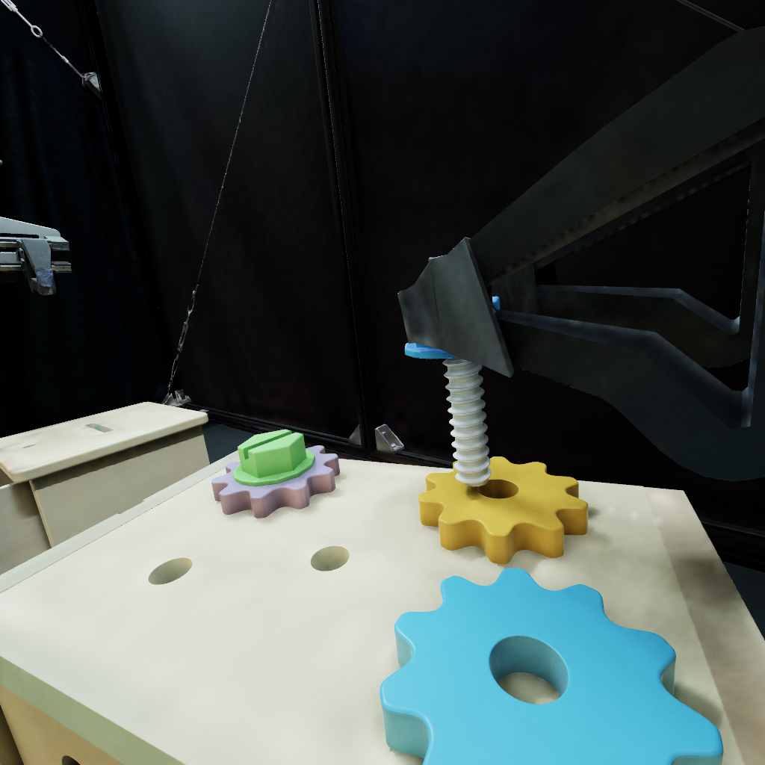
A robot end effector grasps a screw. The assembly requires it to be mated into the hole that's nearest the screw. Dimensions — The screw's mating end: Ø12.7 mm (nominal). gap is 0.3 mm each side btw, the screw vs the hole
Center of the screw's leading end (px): [471, 479]
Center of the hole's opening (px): [497, 488]
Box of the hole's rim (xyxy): [477, 479, 518, 498]
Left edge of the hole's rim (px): [476, 488]
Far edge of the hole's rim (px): [496, 479]
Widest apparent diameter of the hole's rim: 42 px
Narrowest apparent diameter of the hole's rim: 19 px
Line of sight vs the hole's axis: 62°
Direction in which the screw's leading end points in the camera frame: [0.15, 0.96, 0.25]
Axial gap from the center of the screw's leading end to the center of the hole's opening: 3.7 mm
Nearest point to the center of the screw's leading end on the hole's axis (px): [497, 478]
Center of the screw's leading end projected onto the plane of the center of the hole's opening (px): [472, 489]
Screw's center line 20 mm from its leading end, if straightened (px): [468, 423]
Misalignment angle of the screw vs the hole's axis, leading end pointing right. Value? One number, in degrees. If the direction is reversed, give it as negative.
2
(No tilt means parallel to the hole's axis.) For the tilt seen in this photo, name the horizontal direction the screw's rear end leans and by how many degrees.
Left, 2°
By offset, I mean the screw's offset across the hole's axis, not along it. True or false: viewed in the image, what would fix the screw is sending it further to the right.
True
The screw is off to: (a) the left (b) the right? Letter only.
a
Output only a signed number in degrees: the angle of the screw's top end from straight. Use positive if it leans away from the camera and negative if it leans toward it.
-3
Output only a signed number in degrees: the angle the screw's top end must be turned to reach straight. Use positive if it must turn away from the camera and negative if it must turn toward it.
3
